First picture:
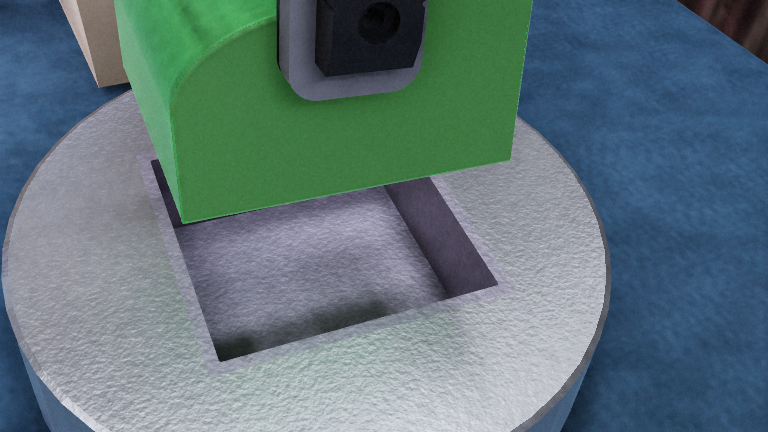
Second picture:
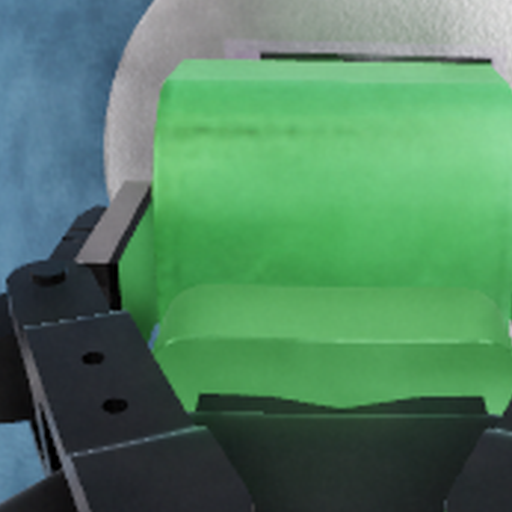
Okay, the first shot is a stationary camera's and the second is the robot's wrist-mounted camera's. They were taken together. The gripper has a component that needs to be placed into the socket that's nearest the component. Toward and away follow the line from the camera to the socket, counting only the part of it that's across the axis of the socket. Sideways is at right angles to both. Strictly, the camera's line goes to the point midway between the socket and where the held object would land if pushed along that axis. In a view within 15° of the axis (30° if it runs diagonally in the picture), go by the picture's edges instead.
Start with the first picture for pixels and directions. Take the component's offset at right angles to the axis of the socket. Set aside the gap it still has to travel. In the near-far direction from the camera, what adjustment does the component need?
Move it farther from the camera.
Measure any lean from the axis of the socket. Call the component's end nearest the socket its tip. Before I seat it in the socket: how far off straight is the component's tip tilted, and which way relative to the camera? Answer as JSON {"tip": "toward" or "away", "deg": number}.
{"tip": "toward", "deg": 9}
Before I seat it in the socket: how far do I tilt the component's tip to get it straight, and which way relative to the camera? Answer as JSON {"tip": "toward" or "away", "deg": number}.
{"tip": "away", "deg": 9}
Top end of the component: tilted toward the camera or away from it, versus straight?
Away
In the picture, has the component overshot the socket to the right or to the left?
It has overshot to the left.
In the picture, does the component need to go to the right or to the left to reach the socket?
It needs to go to the right.
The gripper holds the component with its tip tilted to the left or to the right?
The tip is tilted to the right.
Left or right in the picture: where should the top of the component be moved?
Right
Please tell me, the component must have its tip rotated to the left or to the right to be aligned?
To the left.
